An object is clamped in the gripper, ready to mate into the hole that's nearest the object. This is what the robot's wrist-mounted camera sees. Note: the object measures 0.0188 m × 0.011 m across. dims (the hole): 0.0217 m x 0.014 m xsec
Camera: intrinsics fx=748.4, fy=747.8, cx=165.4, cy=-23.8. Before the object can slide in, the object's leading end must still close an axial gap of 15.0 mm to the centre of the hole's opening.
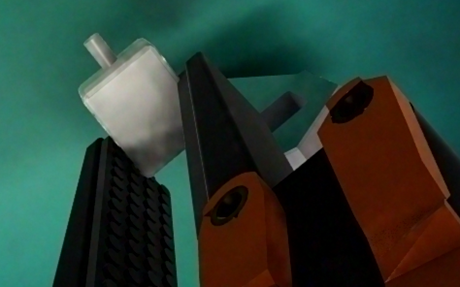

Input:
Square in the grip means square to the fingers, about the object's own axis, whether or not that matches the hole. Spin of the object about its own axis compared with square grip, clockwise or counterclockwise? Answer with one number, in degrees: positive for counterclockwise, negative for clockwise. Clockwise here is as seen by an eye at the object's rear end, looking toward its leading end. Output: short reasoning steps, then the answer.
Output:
Across its leading end, its midline runs from (143, 174) to (209, 119)
Square in the fingers, that would run from (142, 170) to (211, 122)
So it's rolled about 14° counterclockwise
Final answer: 14
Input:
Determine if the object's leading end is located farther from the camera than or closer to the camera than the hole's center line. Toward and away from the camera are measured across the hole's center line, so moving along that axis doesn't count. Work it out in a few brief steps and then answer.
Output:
Leading end at (176, 146), hole at (264, 123)
Gap along the axis ≈ 15.0 mm
Pushed straight in, it lands at (216, 197)
Its miss has a component of 27.6 px closer to the camera
Scale that way ≈ 1.76 px/mm
Offset = 27.6 / 1.76 = 15.7 mm
Final answer: Closer
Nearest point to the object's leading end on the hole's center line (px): (229, 76)
